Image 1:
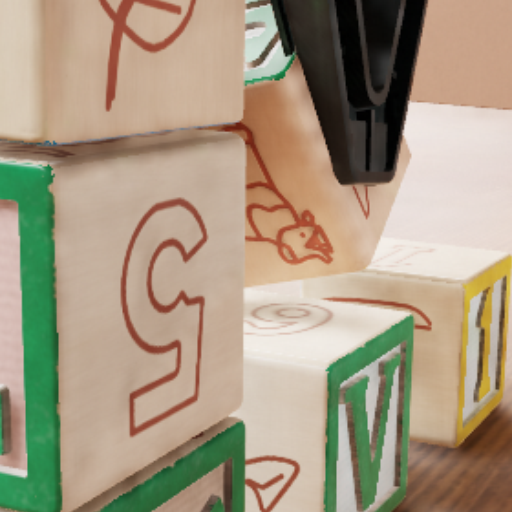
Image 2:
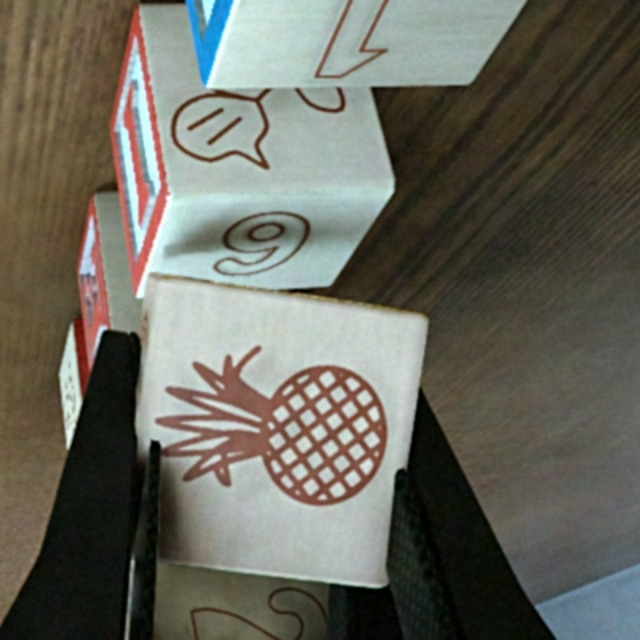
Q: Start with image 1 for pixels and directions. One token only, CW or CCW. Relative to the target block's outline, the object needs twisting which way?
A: CW
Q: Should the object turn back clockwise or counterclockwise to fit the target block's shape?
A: clockwise
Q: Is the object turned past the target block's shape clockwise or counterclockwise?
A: counterclockwise
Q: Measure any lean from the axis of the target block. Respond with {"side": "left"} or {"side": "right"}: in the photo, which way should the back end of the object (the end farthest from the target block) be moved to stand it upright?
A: {"side": "right"}
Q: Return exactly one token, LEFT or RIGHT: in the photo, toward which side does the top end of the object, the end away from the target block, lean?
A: LEFT
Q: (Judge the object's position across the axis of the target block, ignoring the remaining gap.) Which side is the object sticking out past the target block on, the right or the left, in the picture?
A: right
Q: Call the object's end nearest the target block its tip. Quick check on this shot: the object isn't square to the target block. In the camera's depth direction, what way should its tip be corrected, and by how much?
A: Toward the camera, 20°
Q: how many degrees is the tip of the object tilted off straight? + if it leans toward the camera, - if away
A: -20°
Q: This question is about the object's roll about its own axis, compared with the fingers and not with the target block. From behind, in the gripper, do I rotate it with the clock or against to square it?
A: with
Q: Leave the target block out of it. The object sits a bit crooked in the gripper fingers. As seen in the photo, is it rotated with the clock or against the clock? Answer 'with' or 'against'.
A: against
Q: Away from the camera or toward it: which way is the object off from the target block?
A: away
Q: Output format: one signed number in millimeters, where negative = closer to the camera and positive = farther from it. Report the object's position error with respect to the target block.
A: 11.8
